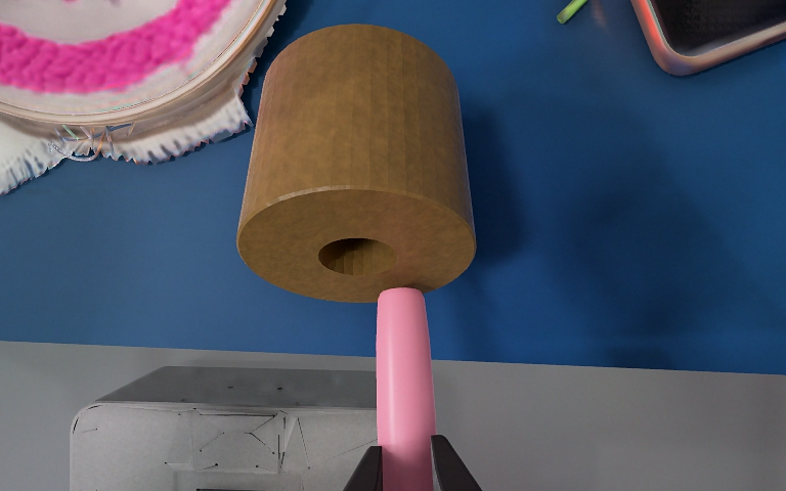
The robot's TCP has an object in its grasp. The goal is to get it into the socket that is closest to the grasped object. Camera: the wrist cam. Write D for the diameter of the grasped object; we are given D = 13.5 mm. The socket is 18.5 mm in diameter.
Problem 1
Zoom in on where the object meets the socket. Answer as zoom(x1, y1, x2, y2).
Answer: zoom(180, 151, 520, 491)
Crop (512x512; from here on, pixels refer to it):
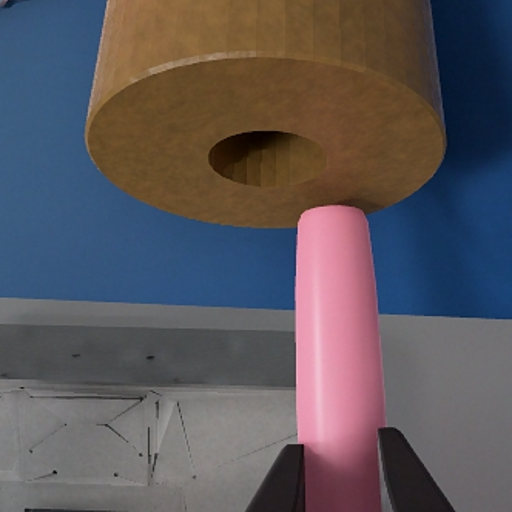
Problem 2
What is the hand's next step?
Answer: Tilt the object's tail end 8 degrees toward the camera, pivoting on its leading end. Shift the object 10.3 mm left and 12.4 mm toward the camera. Then slide it straight in.
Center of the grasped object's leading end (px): (332, 214)
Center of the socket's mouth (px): (268, 160)
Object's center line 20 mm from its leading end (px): (337, 336)
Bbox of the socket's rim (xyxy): [207, 130, 328, 187]
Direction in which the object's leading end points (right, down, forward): [-0.04, -0.93, 0.37]
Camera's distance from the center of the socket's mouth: 11.0 cm
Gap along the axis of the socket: 3.7 mm
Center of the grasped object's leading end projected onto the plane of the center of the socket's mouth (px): (331, 195)
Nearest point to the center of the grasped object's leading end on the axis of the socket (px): (267, 182)
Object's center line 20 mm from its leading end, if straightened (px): (335, 333)
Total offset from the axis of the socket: 16.2 mm
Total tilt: 8 degrees
